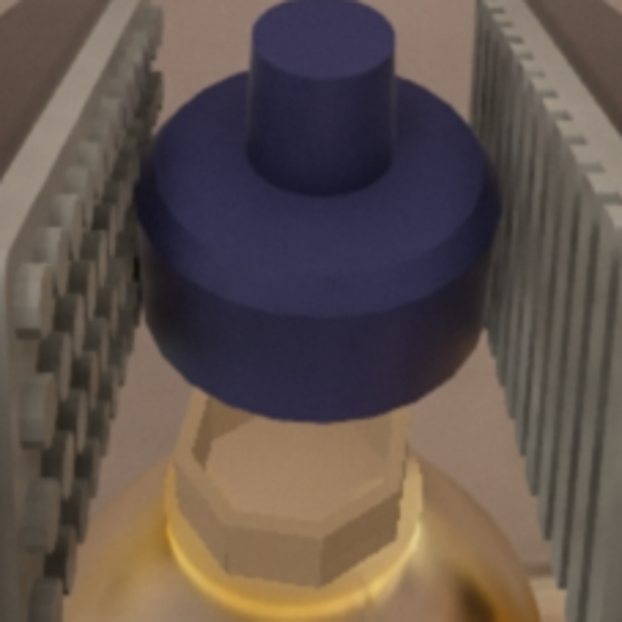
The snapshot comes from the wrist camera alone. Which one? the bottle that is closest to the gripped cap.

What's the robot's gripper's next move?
Move the gripped cap 1 mm left and 2 mm away from the camera. Then push it straight on.
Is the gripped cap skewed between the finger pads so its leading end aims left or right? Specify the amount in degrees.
0 degrees
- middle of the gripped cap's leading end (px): [315, 284]
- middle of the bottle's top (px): [294, 434]
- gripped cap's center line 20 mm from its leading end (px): [322, 61]
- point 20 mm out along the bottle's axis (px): [295, 262]
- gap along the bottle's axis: 20 mm
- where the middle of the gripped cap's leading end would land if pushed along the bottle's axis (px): [312, 452]
